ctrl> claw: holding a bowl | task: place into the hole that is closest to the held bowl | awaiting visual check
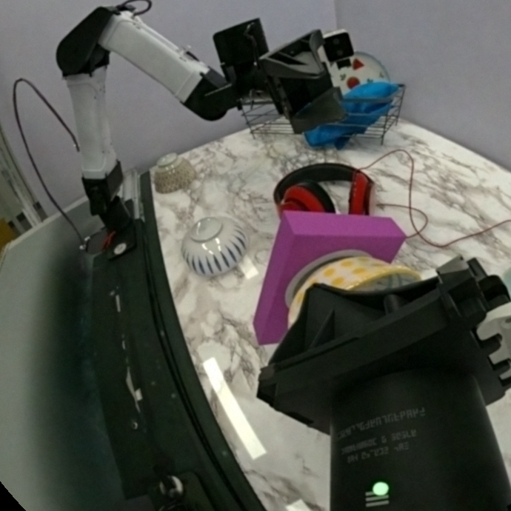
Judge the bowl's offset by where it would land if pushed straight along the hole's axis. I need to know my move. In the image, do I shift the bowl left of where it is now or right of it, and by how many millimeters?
Right of it, 1.7 mm
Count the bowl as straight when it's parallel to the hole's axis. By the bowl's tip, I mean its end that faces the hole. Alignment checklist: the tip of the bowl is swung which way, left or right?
left
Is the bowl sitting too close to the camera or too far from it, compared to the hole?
Too close
